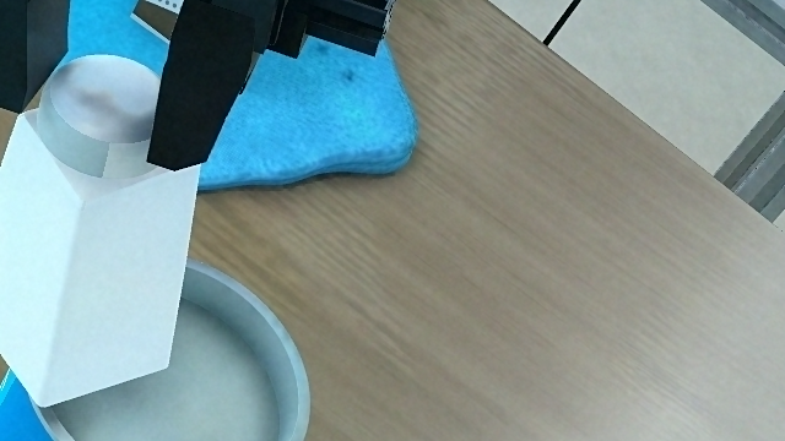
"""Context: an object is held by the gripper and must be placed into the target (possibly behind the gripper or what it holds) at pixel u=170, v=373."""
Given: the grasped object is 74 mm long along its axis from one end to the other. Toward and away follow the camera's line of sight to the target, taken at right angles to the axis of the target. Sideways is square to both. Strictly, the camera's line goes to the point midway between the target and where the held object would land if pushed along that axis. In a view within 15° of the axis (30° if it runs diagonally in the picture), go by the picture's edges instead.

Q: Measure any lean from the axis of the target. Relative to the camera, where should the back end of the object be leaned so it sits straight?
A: Toward the camera

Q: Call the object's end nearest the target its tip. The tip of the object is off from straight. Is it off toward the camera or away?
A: toward

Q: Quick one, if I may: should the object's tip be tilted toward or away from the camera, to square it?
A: Away

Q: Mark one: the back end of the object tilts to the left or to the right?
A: left

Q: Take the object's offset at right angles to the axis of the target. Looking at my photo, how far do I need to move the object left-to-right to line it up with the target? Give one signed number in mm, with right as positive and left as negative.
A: +25.4 mm

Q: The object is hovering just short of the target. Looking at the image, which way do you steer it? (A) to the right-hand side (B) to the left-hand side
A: A

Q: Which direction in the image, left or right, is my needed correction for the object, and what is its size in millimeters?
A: Right, 25.4 mm
